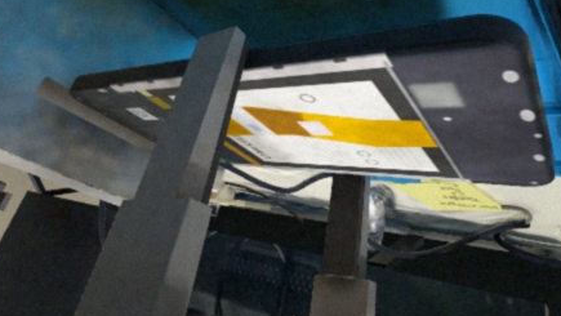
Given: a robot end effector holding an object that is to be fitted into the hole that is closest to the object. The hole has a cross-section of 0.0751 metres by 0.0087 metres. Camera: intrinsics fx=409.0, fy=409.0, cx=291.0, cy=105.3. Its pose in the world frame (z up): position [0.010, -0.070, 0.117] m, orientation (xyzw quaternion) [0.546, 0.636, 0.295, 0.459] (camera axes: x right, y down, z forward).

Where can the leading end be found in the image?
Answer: [136, 124]
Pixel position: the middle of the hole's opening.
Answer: [116, 125]
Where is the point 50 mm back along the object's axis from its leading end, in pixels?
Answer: [210, 124]
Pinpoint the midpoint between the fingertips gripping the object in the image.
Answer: [301, 113]
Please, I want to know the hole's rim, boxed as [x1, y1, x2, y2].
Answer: [34, 75, 178, 164]
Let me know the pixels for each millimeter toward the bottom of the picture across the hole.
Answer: 2.1
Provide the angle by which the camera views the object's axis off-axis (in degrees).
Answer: 33°
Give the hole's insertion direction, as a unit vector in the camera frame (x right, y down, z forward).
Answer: [-0.80, 0.03, 0.59]
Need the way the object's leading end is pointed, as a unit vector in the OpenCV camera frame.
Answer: [-0.81, 0.03, 0.59]
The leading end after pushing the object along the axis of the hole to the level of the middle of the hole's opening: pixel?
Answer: [125, 124]
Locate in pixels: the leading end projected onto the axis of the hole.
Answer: [127, 125]
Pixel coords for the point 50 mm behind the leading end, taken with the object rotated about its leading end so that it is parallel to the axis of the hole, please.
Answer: [209, 123]
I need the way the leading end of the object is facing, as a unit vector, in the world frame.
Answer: [0.53, -0.85, 0.00]
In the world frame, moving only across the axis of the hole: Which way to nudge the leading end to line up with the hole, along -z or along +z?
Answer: +z
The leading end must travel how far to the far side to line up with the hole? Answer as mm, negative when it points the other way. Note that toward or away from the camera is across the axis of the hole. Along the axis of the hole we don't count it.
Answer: -5
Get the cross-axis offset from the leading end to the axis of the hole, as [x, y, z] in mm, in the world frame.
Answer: [-3.3, -2.1, 2.3]
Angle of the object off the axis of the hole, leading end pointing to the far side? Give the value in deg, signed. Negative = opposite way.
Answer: 0
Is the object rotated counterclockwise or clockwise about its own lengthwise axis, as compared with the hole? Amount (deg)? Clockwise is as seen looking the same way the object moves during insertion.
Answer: 0°
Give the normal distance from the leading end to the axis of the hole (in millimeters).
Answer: 5 mm
